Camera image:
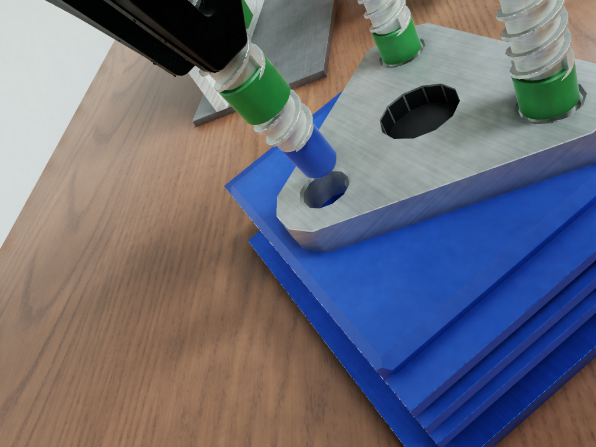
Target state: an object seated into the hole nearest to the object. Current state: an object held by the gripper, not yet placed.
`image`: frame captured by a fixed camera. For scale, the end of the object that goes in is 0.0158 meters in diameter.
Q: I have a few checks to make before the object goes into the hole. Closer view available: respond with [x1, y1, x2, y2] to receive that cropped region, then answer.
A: [210, 0, 460, 250]
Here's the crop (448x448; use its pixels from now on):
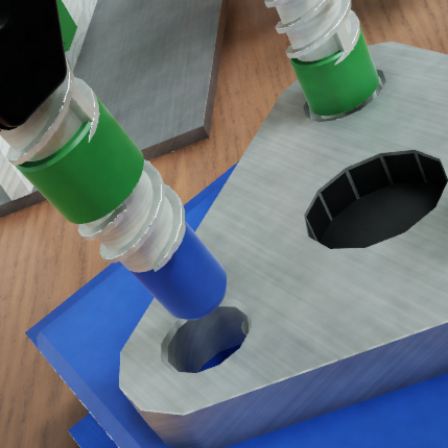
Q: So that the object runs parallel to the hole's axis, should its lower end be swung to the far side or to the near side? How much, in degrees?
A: 5° to the near side
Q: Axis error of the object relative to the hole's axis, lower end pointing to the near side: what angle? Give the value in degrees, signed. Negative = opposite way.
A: -5
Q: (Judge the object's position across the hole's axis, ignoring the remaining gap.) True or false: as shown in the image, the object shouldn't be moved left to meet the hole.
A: False
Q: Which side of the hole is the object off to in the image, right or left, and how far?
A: Right, 4.2 mm
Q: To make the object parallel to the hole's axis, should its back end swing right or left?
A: right
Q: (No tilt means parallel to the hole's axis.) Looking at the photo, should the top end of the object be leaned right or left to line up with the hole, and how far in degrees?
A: Right, 8°
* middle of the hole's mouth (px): [205, 335]
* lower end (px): [202, 297]
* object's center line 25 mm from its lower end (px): [141, 228]
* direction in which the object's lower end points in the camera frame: [0.54, 0.50, 0.68]
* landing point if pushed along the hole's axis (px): [221, 327]
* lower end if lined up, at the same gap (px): [186, 305]
